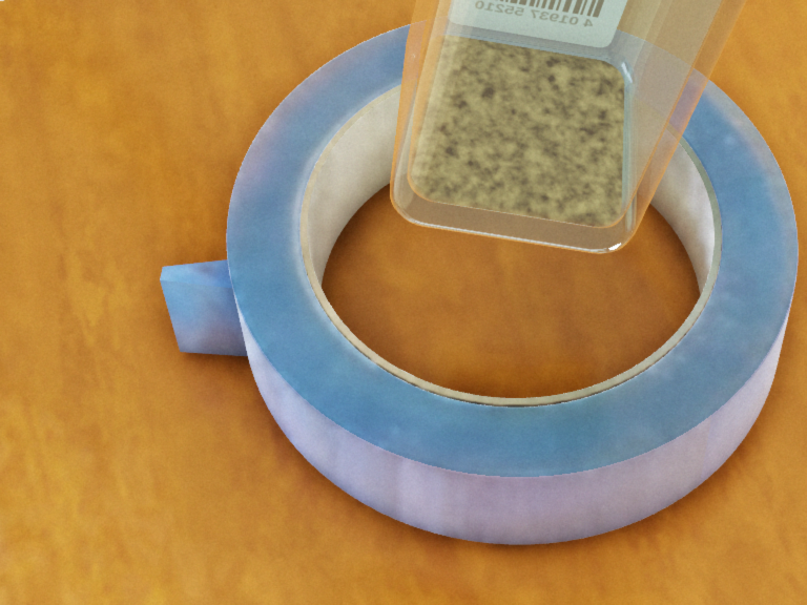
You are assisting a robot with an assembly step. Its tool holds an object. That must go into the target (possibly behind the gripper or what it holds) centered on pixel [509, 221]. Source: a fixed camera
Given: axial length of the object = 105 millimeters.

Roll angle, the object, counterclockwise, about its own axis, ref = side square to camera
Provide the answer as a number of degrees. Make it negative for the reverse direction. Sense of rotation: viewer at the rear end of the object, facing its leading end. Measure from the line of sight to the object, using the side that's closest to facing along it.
12
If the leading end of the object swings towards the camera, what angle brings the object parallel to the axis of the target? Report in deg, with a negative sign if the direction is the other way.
1
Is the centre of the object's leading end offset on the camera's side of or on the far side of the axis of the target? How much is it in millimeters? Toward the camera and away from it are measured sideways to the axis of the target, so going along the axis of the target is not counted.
0 mm
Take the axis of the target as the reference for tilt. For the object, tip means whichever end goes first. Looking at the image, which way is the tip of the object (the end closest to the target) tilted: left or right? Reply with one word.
left
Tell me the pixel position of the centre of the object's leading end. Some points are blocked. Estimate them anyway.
(513, 147)
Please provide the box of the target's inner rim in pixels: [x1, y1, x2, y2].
[308, 67, 713, 396]
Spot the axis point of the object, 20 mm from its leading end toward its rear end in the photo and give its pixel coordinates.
(537, 76)
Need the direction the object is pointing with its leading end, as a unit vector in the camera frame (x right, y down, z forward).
[-0.15, 0.52, 0.84]
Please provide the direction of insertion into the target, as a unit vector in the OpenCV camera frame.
[0.04, 0.55, 0.83]
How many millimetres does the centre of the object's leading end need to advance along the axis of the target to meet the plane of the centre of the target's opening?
22 mm
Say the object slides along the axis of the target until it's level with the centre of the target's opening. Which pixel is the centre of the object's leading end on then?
(512, 219)
